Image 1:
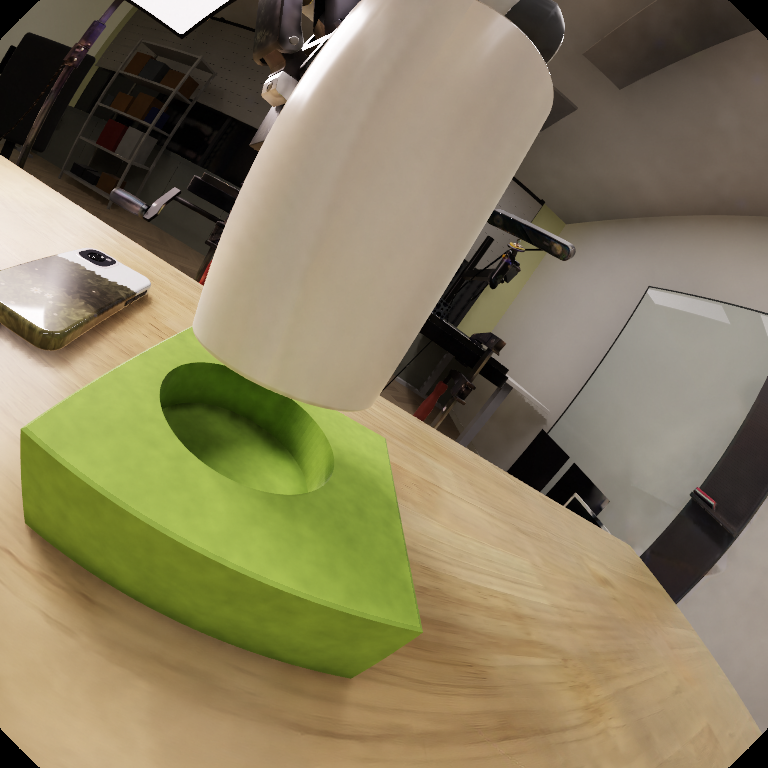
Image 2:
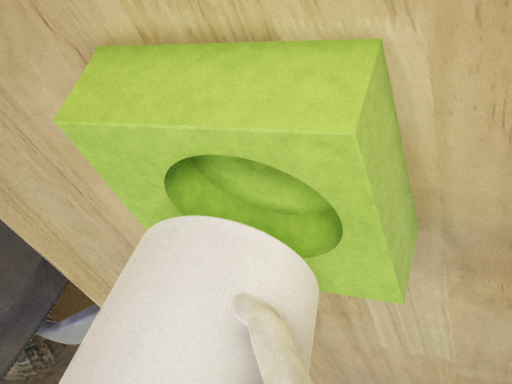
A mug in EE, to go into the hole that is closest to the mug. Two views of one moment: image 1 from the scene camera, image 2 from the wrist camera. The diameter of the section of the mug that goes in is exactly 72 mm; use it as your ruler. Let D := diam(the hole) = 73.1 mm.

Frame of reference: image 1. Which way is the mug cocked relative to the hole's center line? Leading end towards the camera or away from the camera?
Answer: towards
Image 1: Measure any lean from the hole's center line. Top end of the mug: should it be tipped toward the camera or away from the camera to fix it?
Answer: toward
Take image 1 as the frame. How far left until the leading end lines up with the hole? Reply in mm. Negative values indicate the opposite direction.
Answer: 0
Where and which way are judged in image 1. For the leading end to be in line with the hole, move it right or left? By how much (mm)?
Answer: 0 mm
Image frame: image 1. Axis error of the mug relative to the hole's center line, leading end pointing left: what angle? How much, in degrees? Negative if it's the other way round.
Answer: -6.6
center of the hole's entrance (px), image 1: [251, 419]
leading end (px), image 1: [284, 361]
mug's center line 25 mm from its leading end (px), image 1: [314, 295]
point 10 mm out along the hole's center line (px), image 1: [263, 398]
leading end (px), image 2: [229, 271]
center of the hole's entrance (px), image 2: [251, 211]
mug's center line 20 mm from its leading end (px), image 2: [212, 318]
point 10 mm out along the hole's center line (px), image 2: [243, 233]
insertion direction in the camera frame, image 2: [0.30, -0.82, 0.49]
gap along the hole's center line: 27 mm
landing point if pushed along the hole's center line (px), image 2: [250, 211]
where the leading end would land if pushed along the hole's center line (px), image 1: [251, 419]
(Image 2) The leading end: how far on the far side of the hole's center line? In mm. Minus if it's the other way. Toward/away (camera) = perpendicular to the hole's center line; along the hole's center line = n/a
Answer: 0
